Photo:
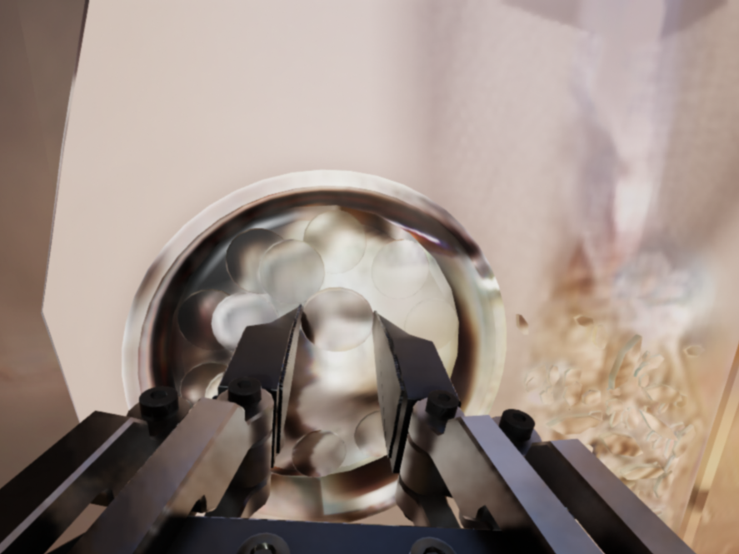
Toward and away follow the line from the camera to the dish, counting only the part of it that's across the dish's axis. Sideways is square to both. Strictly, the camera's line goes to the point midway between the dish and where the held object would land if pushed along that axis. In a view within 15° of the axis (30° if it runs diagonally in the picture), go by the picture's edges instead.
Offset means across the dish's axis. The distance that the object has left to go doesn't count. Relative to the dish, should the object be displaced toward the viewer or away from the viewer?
Away from the viewer
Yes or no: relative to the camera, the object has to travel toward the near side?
No
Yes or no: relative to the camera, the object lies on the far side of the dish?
No
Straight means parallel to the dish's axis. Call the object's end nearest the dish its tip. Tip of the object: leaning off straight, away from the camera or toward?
Toward
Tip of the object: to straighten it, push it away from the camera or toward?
Away
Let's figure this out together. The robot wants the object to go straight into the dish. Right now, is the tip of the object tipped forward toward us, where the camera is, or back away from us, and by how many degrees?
Forward toward us, 9 degrees.
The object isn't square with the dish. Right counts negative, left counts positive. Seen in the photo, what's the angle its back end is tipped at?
14°
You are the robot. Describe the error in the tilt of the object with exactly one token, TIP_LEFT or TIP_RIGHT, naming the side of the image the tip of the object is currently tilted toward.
TIP_RIGHT
